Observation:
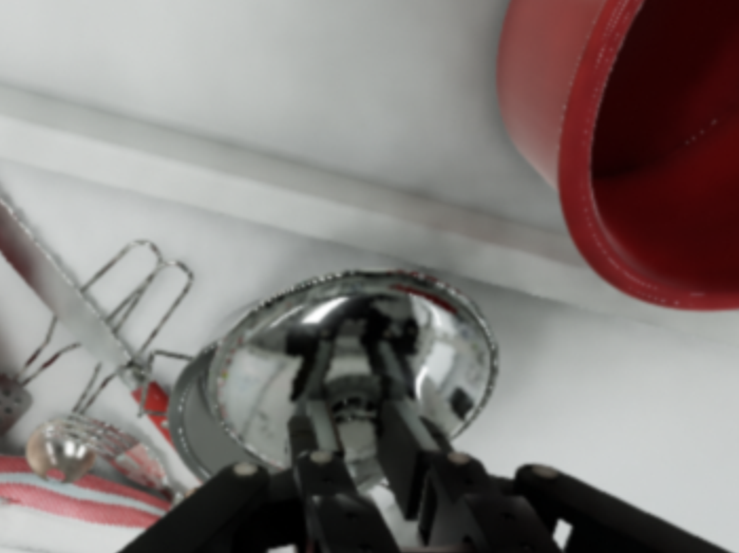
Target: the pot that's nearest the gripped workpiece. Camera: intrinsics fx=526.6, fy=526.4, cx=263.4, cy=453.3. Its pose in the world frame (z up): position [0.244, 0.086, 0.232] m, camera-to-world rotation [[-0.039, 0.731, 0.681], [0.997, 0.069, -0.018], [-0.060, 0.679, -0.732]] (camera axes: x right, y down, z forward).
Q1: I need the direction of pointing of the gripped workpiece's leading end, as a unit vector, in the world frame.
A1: [-0.16, -0.07, -0.99]

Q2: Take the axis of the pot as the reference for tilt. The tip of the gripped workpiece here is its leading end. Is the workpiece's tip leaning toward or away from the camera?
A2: It's leaning toward the camera.

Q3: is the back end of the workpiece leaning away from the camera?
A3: yes

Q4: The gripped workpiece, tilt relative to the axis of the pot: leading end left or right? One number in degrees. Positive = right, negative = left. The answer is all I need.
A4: -3

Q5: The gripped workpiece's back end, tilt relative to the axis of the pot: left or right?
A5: right

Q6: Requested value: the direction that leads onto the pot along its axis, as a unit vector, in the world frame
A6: [0.00, 0.00, -1.00]

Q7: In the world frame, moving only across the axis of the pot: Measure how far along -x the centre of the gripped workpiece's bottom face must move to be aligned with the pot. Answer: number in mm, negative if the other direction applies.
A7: -36

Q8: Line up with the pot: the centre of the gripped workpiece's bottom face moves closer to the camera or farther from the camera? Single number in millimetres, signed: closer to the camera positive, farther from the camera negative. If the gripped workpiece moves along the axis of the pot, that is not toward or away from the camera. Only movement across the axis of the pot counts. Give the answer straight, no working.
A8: -33

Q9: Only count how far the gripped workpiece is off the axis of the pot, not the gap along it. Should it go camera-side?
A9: No.

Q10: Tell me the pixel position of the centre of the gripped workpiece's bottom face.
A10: (349,391)

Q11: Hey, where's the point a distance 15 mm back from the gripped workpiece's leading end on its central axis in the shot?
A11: (354,425)

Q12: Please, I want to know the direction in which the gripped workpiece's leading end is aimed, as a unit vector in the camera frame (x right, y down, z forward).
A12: [0.00, -0.79, 0.62]

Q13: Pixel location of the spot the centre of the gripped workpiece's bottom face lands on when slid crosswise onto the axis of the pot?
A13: (287,463)

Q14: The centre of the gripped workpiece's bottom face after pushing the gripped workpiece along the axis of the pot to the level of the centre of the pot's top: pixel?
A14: (346,362)

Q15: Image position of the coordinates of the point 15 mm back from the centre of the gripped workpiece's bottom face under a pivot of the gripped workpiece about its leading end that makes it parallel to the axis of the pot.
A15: (352,419)
